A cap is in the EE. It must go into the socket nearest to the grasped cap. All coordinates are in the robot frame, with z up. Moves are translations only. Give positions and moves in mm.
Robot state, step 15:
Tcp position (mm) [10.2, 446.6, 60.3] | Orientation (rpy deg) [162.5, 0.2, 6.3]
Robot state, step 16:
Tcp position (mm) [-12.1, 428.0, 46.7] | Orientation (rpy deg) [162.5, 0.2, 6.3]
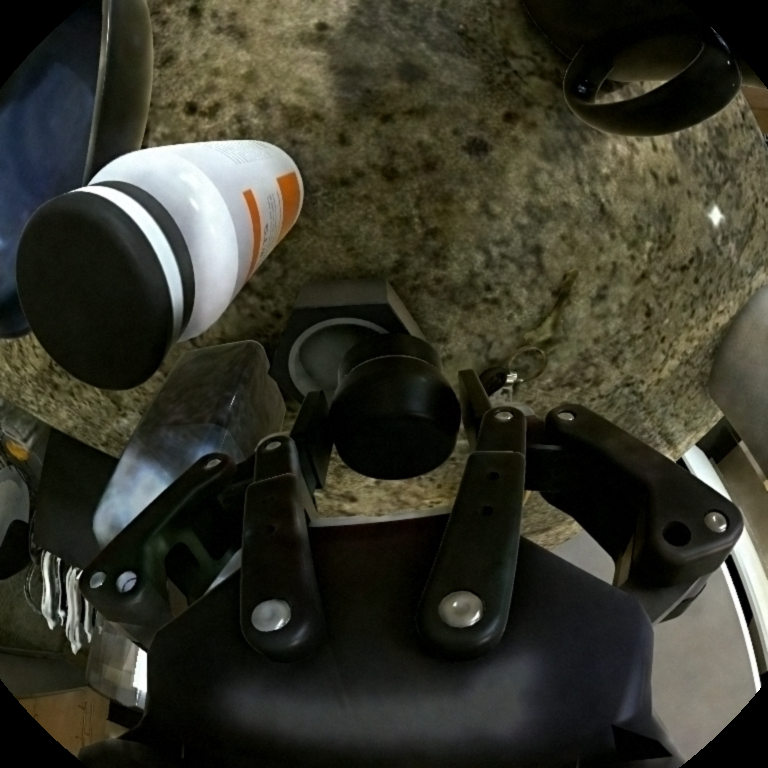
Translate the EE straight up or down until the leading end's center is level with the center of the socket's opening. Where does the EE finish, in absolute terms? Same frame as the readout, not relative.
[-12.1, 428.0, 43.9]
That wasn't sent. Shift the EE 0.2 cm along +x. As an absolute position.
[-10.1, 428.0, 46.7]
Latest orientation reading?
[162.5, 0.2, 6.3]
